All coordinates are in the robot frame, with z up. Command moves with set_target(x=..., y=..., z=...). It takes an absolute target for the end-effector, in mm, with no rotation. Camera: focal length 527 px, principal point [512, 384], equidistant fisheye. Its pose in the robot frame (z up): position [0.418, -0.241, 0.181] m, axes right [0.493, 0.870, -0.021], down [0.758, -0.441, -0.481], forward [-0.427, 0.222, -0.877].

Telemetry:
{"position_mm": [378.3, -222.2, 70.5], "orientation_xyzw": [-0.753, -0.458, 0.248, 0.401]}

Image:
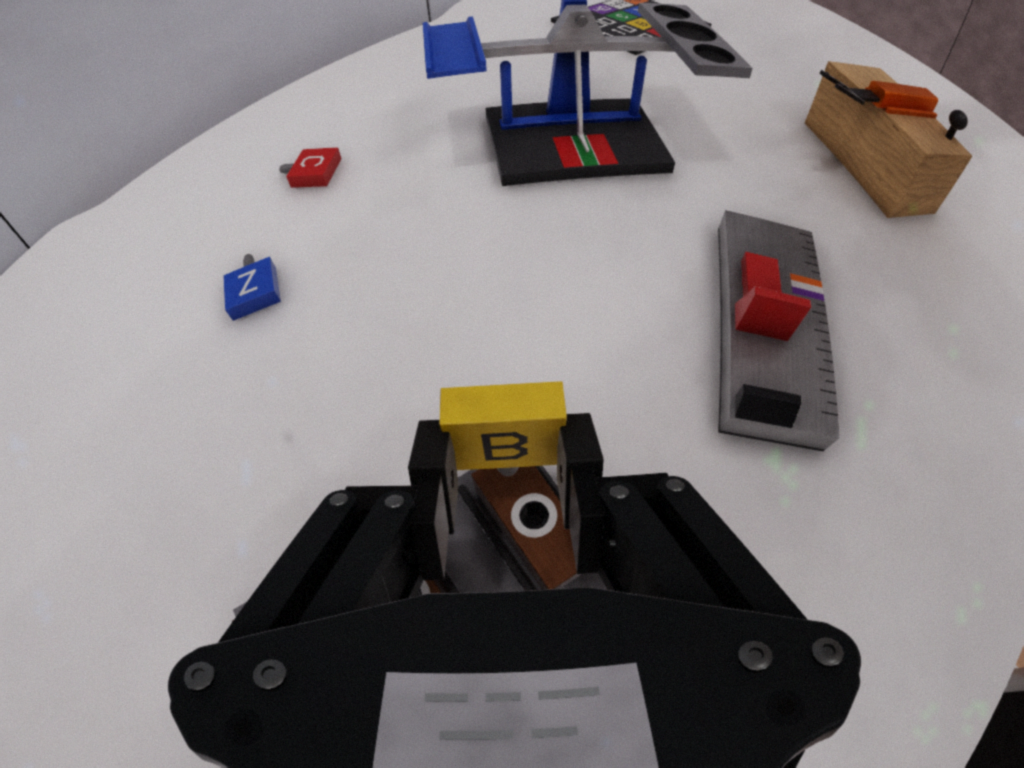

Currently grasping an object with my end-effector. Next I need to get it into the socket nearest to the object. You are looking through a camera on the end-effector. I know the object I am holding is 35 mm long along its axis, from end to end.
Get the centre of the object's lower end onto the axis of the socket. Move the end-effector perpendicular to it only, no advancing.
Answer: set_target(x=387.5, y=-219.0, z=70.5)
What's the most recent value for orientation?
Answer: [-0.753, -0.458, 0.248, 0.401]
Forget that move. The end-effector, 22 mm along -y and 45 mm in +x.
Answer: set_target(x=423.3, y=-244.2, z=70.5)
